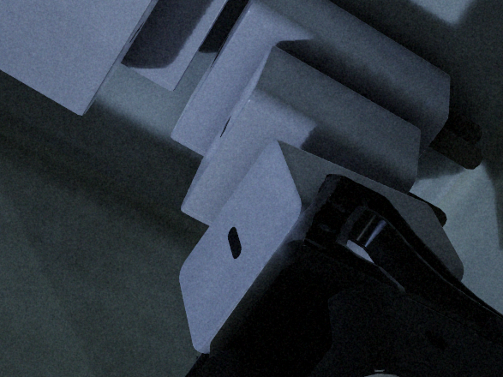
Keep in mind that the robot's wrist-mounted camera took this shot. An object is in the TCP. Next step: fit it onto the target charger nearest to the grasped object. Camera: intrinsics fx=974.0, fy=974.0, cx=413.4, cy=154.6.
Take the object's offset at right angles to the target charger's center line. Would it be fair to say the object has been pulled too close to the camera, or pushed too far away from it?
pulled
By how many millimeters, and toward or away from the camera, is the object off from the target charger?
1.6 mm toward the camera.
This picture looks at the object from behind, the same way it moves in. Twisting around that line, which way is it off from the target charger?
Clockwise.
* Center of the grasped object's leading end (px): (305, 233)
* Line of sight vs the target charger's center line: 35°
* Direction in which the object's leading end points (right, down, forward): [-0.32, -0.56, 0.76]
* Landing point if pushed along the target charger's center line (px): (314, 198)
